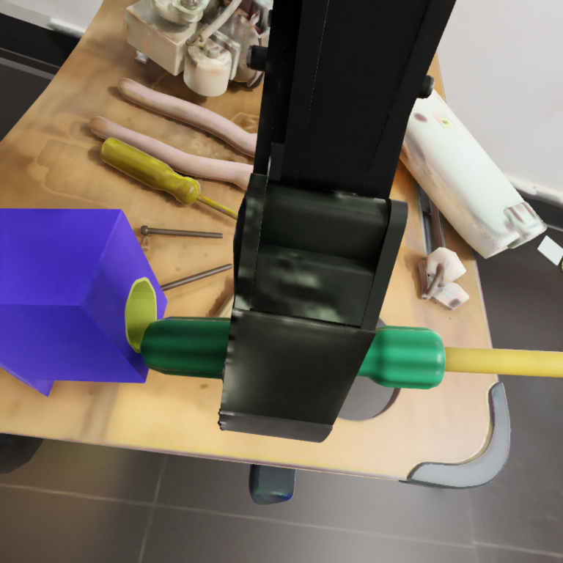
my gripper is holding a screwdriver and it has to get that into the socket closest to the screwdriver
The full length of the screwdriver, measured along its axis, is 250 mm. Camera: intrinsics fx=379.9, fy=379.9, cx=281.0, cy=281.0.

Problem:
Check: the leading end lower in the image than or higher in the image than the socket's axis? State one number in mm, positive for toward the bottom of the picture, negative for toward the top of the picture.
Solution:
12
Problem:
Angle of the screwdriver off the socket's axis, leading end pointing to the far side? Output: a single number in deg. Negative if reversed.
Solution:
-0.3
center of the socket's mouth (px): (142, 314)
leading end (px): (145, 343)
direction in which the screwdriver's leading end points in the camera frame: [-1.00, -0.04, 0.06]
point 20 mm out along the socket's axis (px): (191, 315)
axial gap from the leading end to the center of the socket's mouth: 2 mm
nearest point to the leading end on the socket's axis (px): (146, 314)
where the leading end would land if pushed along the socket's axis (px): (141, 343)
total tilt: 1.3°
